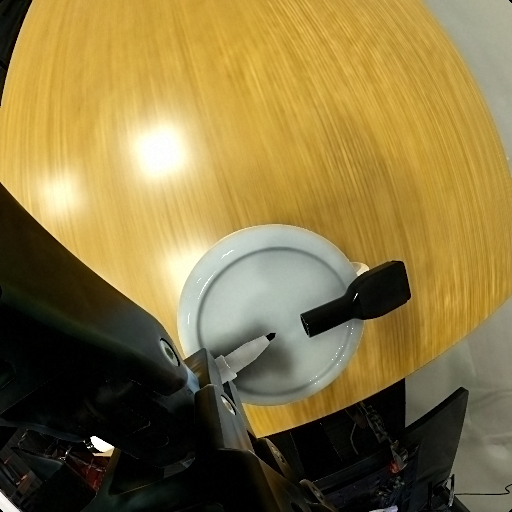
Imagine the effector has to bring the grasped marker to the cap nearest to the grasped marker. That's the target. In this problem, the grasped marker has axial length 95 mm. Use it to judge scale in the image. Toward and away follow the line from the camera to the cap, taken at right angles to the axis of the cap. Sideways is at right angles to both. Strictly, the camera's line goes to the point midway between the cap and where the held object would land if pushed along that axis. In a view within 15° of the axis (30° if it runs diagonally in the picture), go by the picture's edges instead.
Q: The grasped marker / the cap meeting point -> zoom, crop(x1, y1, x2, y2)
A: crop(180, 250, 320, 390)
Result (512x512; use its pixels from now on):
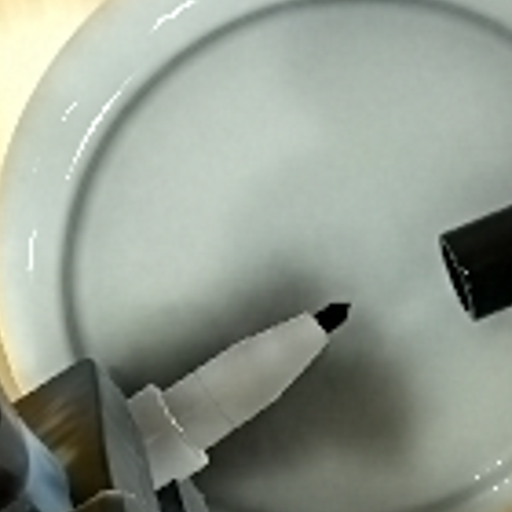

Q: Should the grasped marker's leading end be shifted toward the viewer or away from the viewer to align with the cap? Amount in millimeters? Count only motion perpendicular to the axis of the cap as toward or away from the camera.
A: Hard to tell from this view: probably between 5.0 mm toward and 6.0 mm away. I'd look again from closer, or from another side.

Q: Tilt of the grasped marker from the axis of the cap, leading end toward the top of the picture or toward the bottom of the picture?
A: up

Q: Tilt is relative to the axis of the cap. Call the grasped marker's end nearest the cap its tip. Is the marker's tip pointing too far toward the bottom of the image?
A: No

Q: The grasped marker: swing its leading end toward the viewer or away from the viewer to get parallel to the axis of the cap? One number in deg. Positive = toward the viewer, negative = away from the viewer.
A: 5

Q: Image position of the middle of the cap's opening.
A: (456, 278)

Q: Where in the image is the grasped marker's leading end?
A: (350, 302)

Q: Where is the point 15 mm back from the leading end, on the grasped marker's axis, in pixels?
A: (230, 389)

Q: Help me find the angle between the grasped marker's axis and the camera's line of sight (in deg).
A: 83 degrees

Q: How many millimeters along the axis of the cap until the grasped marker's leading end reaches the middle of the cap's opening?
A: 10.9 mm

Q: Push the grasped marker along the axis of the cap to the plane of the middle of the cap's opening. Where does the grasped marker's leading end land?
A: (449, 263)

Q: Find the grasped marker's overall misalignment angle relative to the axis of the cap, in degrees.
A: 16 degrees
